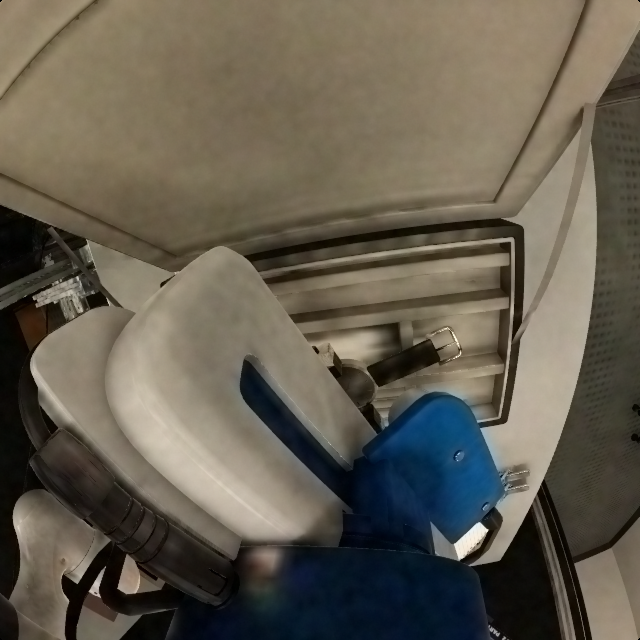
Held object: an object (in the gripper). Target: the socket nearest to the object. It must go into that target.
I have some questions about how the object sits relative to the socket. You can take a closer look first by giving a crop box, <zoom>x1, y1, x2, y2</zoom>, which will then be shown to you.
<zoom>240, 310, 420, 490</zoom>
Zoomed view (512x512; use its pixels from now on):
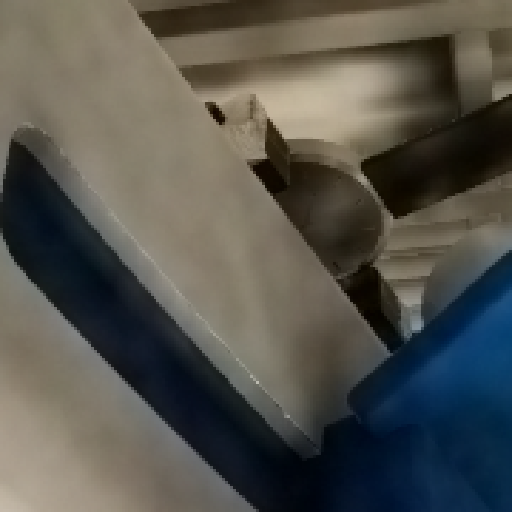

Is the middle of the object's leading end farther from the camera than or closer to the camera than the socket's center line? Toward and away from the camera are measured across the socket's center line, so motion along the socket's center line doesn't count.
closer

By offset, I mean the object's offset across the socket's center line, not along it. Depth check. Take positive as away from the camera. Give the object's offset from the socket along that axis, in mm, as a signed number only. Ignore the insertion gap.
-2.2

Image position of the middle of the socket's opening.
[320, 133]

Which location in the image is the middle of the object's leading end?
[310, 202]

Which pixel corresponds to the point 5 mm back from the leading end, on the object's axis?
[307, 216]

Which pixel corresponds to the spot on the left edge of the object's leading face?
[232, 190]

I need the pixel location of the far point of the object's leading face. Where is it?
[303, 261]

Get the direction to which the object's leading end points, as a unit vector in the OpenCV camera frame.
[0.19, -0.43, 0.88]

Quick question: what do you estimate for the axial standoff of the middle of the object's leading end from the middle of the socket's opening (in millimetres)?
31.3

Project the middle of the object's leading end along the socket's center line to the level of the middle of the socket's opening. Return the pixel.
[319, 125]
